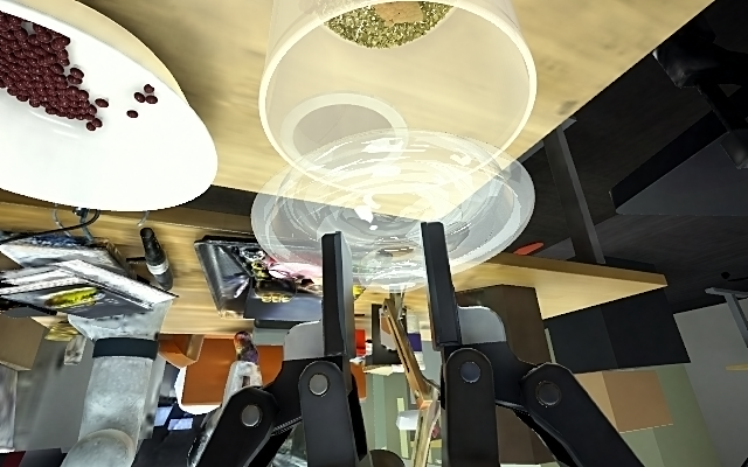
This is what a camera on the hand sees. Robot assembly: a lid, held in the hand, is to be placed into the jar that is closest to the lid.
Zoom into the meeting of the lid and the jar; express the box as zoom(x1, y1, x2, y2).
zoom(170, 0, 620, 450)
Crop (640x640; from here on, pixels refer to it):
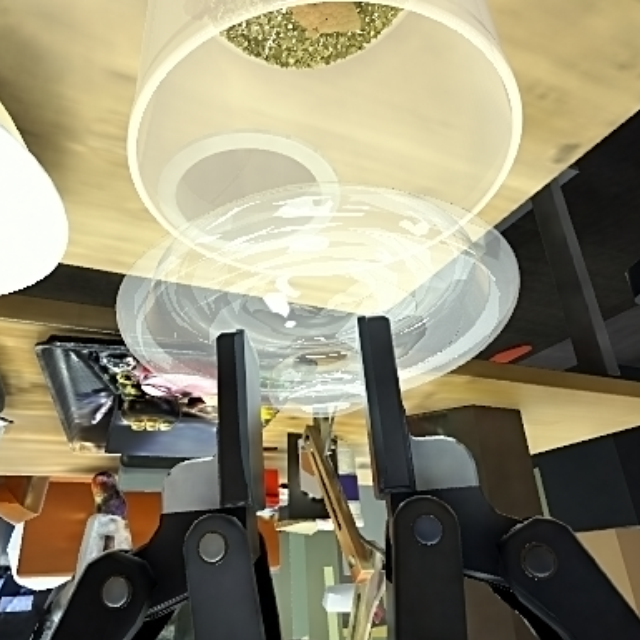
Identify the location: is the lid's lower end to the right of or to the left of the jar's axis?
left
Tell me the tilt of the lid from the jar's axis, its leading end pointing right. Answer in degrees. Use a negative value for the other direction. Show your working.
Leading end at (313, 289)
30 mm back along its center line: (324, 401)
If it were straight, that would be at (321, 404)
The difference has a component of 3.5 px right
At about 4.45 px/mm, that's 3.5 / 4.45 = 0.8 mm
Its rear end leans asin(0.8 / 30) = 2° that way, so its leading end points left
Final answer: -2
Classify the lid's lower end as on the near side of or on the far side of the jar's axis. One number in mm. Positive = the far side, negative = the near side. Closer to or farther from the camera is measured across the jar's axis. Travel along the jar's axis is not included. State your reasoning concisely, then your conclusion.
Leading end at (313, 289), jar at (322, 179)
Gap along the axis ≈ 19.4 mm
Pushed straight in, it lands at (309, 225)
Its miss has a component of 45.0 px to the far side
Scale that way ≈ 2.55 px/mm
Offset = 45.0 / 2.55 = 17.6 mm
Final answer: 17.6
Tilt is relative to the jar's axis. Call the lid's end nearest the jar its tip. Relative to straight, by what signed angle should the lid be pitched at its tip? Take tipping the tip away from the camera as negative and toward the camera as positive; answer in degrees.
+4°
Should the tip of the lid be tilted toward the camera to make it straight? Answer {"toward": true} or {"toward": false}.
{"toward": true}
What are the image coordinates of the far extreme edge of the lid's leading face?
(320, 356)
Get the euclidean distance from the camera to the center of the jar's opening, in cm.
13.2 cm
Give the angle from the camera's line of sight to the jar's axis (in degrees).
49°
